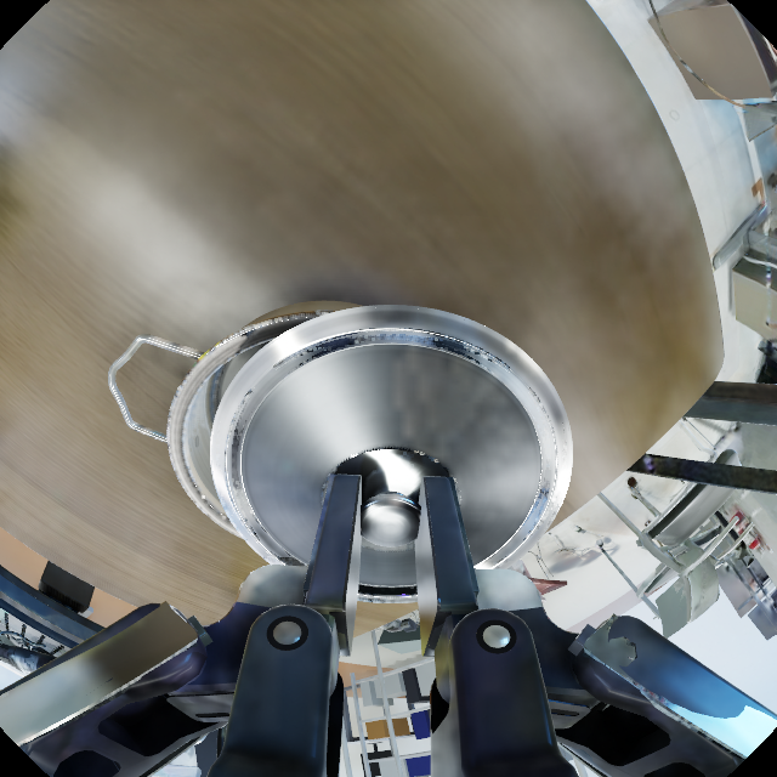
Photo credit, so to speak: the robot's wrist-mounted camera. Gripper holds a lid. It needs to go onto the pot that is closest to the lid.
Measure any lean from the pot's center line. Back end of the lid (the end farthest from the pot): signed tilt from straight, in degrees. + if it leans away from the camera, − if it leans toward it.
-10.1°
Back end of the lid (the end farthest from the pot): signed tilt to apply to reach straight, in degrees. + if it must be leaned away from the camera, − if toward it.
10.1°
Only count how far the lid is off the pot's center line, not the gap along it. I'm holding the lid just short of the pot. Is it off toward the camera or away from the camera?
It's off toward the camera.
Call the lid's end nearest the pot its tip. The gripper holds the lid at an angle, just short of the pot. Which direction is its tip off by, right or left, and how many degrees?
Right, 9.4 degrees
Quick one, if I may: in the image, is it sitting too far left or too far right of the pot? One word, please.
right
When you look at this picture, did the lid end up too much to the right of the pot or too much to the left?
right
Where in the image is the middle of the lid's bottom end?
(390, 494)
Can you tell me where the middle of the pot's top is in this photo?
(327, 471)
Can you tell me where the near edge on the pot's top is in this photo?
(301, 312)
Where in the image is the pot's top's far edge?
(345, 556)
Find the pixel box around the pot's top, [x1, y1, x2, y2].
[166, 311, 485, 557]
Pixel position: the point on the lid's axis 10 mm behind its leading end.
(390, 520)
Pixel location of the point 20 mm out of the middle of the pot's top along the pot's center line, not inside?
(329, 524)
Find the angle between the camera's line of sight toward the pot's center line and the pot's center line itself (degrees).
45.0
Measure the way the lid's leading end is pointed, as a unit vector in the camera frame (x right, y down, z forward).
[0.01, -0.38, 0.93]
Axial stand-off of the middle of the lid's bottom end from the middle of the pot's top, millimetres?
16.3 mm
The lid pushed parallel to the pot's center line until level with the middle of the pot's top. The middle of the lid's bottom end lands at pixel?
(382, 453)
